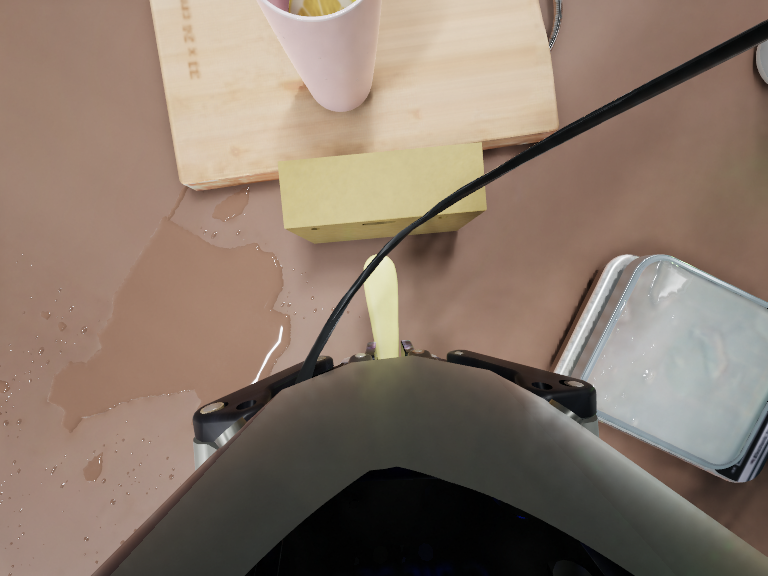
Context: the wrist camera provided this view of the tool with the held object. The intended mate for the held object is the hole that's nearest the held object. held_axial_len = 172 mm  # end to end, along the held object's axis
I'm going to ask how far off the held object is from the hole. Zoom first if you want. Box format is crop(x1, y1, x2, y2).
crop(260, 200, 460, 400)
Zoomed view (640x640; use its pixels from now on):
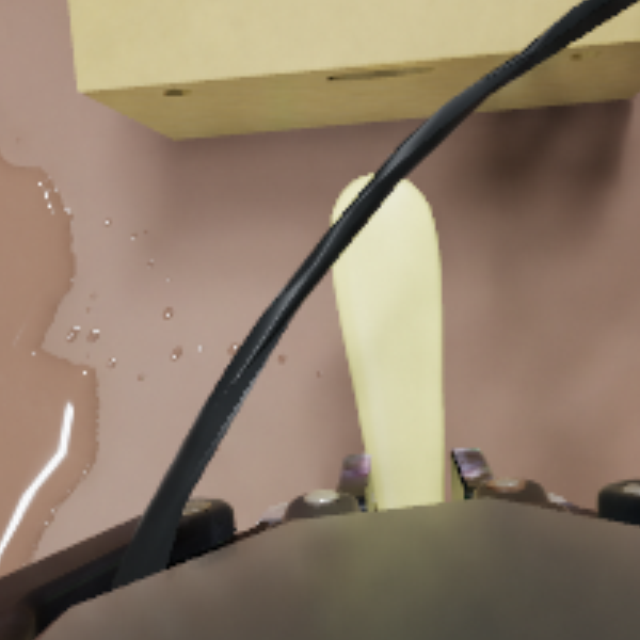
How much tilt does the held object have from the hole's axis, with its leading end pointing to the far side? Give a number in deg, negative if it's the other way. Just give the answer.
1.2
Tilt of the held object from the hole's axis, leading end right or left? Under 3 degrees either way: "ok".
ok
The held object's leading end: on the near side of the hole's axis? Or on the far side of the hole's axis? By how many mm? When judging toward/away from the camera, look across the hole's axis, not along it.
Unclear from this view: somewhere between 13.0 mm to the near side and 1.0 mm to the near side. I'd look again from closer, or from another side.
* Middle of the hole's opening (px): (380, 74)
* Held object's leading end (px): (376, 173)
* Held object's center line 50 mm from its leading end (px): (398, 406)
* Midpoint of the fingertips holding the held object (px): (407, 492)
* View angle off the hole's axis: 76.5 degrees
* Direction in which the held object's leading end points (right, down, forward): [-0.09, -1.00, -0.01]
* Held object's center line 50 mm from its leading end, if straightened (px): (397, 405)
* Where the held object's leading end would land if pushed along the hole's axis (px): (367, 69)
